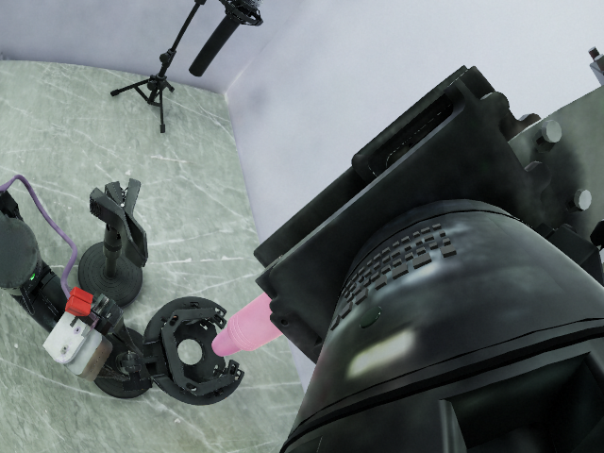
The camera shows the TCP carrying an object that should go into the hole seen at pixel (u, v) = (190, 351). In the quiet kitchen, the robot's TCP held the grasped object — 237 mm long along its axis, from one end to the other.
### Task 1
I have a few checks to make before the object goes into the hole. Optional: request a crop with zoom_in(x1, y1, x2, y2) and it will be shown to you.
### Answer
zoom_in(160, 280, 290, 410)
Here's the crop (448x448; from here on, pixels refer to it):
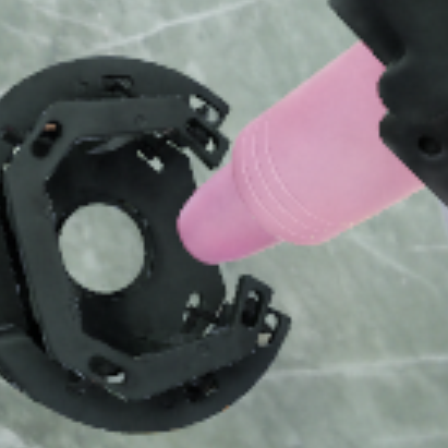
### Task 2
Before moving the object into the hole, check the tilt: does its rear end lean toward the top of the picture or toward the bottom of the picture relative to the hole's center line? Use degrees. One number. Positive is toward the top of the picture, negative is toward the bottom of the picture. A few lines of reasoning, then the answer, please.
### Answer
Leading end at (203, 234)
50 mm back along its center line: (327, 157)
If it were straight, that would be at (295, 219)
The difference has a component of 57.1 px toward the top of the picture
At about 4.64 px/mm, that's 57.1 / 4.64 = 12.3 mm
Its rear end leans asin(12.3 / 50) = 14° that way, so its leading end points toward the bottom of the picture
Answer: 14
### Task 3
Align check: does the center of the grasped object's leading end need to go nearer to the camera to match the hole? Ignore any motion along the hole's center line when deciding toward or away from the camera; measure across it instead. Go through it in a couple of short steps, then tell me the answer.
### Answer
Leading end at (203, 234), hole at (104, 247)
Gap along the axis ≈ 57.4 mm
Pushed straight in, it lands at (132, 244)
Its miss has a component of 27.4 px further from the camera
Scale that way ≈ 3.08 px/mm
Offset = 27.4 / 3.08 = 8.9 mm
Answer: yes
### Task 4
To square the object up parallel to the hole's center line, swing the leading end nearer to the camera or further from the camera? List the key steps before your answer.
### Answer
Leading end at (203, 234)
50 mm back along its center line: (327, 157)
If it were straight, that would be at (295, 219)
The difference has a component of 51.2 px further from the camera
At about 4.07 px/mm, that's 51.2 / 4.07 = 12.6 mm
Its rear end leans asin(12.6 / 50) = 15° that way, so its leading end points nearer to the camera
Answer: further
